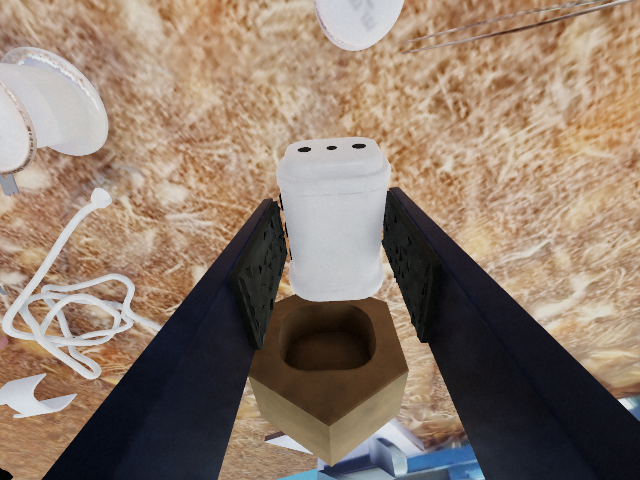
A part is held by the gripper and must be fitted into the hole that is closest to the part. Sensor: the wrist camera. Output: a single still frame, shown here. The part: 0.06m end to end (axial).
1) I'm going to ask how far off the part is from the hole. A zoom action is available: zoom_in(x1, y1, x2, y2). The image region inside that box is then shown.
zoom_in(140, 50, 530, 440)
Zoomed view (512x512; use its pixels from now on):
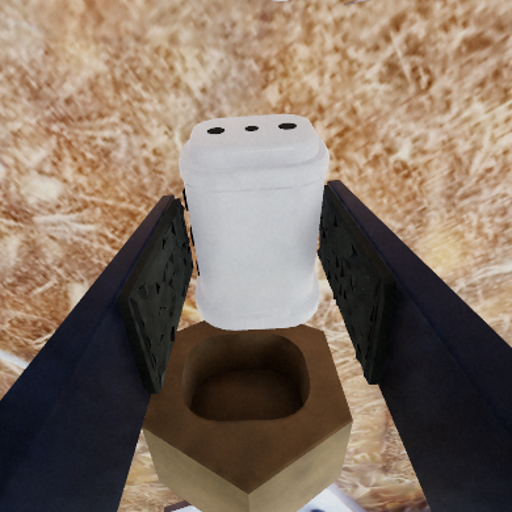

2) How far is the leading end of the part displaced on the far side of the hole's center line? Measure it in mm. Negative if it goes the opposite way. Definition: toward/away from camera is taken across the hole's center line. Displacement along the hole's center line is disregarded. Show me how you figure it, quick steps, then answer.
Leading end at (256, 291), hole at (244, 371)
Gap along the axis ≈ 26.8 mm
Pushed straight in, it lands at (257, 343)
Its miss has a component of 27.6 px to the far side
Scale that way ≈ 2.02 px/mm
Offset = 27.6 / 2.02 = 13.7 mm
So: 13.7

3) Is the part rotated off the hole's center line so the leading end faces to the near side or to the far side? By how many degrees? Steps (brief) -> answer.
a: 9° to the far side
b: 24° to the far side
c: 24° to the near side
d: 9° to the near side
If it were straight, the part would be seen about 52° from end-on
It's seen about 43° from end-on
Its rear end leans 52 - 43 = 9° to the near side, so its leading end points to the far side
So: a
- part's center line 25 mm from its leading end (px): (254, 237)
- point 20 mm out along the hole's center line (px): (243, 332)
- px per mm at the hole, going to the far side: 2.2
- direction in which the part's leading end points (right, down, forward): [0.06, 0.77, 0.64]
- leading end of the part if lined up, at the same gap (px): (242, 317)
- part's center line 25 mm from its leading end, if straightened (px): (255, 231)
